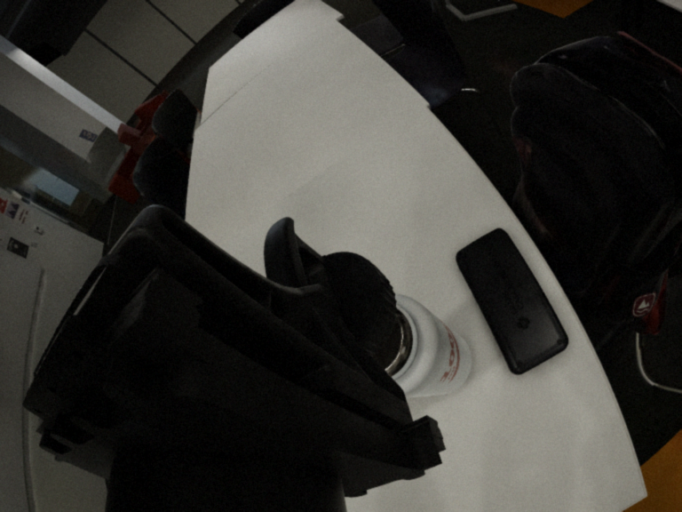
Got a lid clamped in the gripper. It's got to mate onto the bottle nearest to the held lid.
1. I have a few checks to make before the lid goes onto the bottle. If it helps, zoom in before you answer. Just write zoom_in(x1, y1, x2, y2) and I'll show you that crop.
zoom_in(230, 220, 460, 450)
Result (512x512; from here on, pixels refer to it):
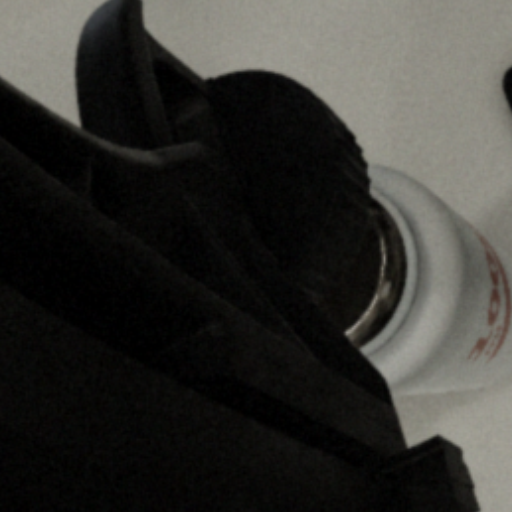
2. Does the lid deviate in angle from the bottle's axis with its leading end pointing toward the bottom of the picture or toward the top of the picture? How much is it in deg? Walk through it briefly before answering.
Leading end at [260, 210]
50 mm back along its center line: [152, 146]
If it were straight, that would be at [153, 161]
The difference has a component of 14.3 px toward the top of the picture
At about 4.33 px/mm, that's 14.3 / 4.33 = 3.3 mm
Its back end leans asin(3.3 / 50) = 4° that way, so its leading end points toward the bottom of the picture
Answer: 4° down
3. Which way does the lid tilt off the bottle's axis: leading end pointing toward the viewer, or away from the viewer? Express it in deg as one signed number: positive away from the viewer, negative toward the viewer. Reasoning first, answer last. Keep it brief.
If it were straight, the lid would be seen about 33° from end-on
It's seen about 36° from end-on
Its back end leans 36 - 33 = 3° away from the viewer, so its leading end points toward the viewer
Answer: -3
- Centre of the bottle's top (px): [303, 263]
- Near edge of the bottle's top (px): [380, 293]
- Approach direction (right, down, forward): [0.51, 0.37, 0.78]
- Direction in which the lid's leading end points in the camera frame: [0.52, 0.43, 0.74]
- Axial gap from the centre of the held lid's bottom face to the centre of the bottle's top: 39.0 mm
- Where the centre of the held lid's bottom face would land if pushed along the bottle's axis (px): [319, 235]
